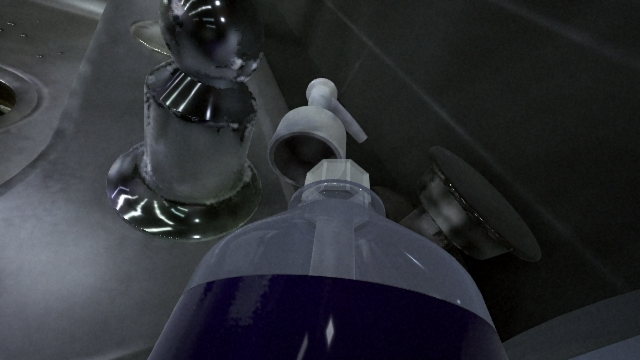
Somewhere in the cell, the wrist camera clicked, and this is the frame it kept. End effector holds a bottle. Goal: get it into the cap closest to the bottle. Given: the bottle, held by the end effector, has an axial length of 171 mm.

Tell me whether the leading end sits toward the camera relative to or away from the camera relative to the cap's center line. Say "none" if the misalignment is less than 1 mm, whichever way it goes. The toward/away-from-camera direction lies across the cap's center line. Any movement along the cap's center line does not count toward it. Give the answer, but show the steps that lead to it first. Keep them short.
Leading end at (337, 182), cap at (305, 162)
Gap along the axis ≈ 5.9 mm
Pushed straight in, it lands at (338, 169)
Its miss has a component of 1.4 px away from the camera
Scale that way ≈ 2.43 px/mm
Offset = 1.4 / 2.43 = 0.6 mm
Answer: none
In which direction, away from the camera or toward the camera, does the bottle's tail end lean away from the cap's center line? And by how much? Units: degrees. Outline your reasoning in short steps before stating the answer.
Leading end at (337, 182)
30 mm back along its center line: (330, 288)
If it were straight, that would be at (327, 291)
The difference has a component of 2.7 px toward the camera
At about 1.92 px/mm, that's 2.7 / 1.92 = 1.4 mm
Its tail end leans asin(1.4 / 30) = 3° that way, so its leading end points away from the camera
Answer: Toward, 3 degrees
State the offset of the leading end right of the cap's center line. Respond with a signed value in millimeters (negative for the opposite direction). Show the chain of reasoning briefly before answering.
Leading end at (337, 182), cap at (305, 162)
Gap along the axis ≈ 5.9 mm
Pushed straight in, it lands at (338, 169)
Its miss has a component of 34.0 px right
Scale that way ≈ 3.24 px/mm
Offset = 34.0 / 3.24 = 10.5 mm
Answer: 10.5
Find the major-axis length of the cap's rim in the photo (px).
65 px
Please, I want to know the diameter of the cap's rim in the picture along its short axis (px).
49 px
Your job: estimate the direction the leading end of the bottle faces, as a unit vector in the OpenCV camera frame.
[0.10, -0.67, 0.74]
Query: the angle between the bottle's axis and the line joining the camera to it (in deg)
43 degrees
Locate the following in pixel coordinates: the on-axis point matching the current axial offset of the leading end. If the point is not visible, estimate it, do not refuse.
(302, 175)
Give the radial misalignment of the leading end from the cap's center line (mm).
10.5 mm
